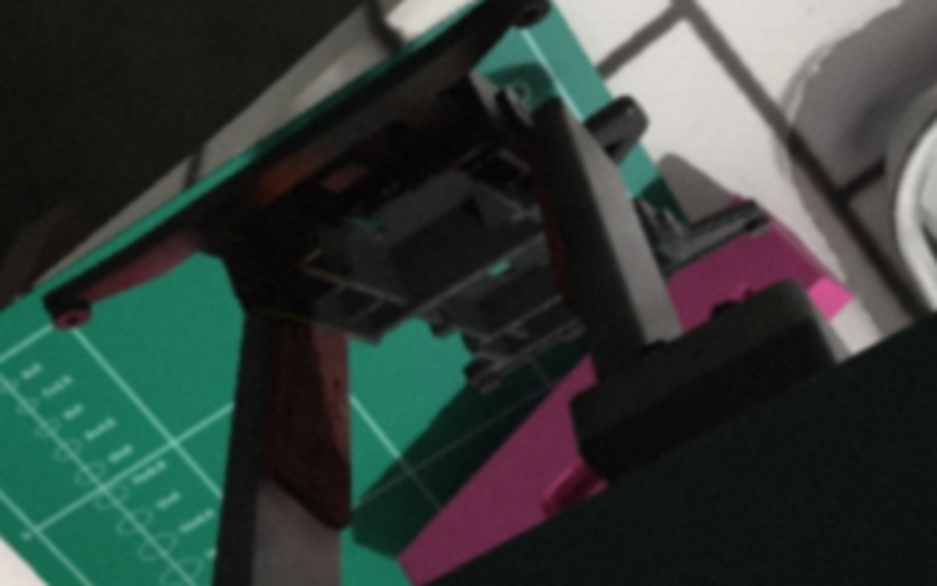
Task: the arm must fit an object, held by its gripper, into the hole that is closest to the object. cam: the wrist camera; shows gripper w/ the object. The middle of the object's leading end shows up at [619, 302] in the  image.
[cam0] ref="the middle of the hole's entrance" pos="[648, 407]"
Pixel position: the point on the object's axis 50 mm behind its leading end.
[538, 263]

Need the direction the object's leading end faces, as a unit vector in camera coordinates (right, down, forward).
[0.43, 0.25, 0.87]

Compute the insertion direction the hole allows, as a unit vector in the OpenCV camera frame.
[0.57, 0.31, 0.76]

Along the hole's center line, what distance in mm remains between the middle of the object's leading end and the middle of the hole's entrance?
45.6 mm

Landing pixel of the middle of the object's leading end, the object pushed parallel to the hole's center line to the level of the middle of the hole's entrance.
[702, 341]

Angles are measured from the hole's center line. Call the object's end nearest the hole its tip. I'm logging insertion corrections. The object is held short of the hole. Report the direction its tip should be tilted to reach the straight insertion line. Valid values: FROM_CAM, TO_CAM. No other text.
TO_CAM

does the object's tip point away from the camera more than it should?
yes

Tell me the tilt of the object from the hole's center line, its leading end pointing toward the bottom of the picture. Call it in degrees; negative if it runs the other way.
-1

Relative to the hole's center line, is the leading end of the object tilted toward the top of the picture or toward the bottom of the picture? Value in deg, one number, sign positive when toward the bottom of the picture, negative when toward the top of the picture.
-1

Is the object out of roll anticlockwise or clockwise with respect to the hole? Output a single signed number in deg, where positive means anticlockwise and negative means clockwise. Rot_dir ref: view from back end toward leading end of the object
-15

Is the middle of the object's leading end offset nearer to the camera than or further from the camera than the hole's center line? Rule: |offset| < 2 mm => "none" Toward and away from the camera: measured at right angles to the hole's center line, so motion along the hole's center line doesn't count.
nearer

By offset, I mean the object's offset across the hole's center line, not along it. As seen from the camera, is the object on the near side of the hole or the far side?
near
